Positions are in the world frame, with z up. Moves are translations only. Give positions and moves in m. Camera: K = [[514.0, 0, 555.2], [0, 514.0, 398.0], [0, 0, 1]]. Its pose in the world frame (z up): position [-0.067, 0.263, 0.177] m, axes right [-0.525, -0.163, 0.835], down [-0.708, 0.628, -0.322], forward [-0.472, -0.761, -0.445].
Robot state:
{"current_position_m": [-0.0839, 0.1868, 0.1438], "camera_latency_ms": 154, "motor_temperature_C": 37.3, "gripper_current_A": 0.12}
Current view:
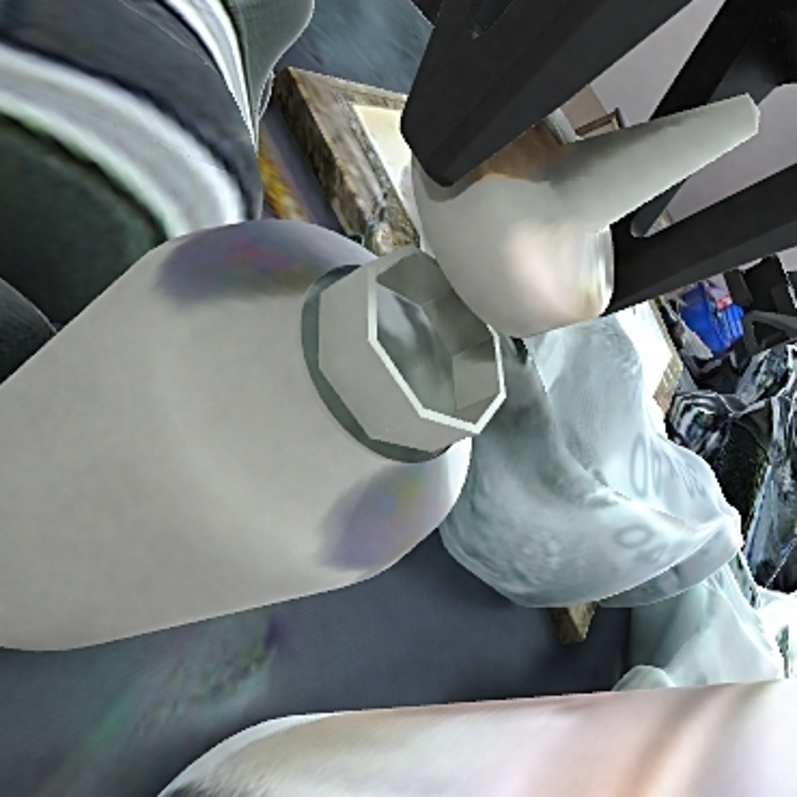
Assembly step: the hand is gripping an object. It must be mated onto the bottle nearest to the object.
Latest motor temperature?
37.3 C

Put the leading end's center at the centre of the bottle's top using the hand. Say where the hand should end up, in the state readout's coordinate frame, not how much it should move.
[-0.0914, 0.2022, 0.1336]
